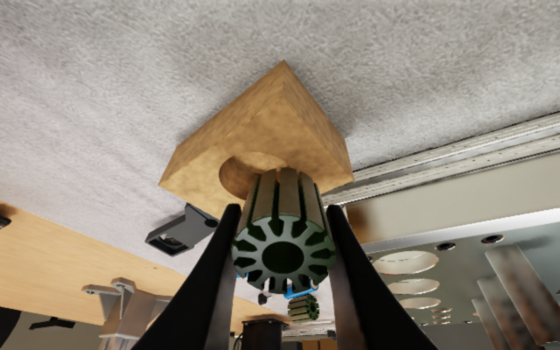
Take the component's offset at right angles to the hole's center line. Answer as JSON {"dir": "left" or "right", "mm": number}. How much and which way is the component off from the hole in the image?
{"dir": "right", "mm": 15.9}
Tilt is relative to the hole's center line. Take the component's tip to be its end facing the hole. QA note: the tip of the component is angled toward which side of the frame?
Right
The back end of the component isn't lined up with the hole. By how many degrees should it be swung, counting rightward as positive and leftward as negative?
+1.6°
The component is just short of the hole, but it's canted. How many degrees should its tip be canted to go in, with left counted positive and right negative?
+1.6°
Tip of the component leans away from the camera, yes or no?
Yes
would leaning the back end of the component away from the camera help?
yes
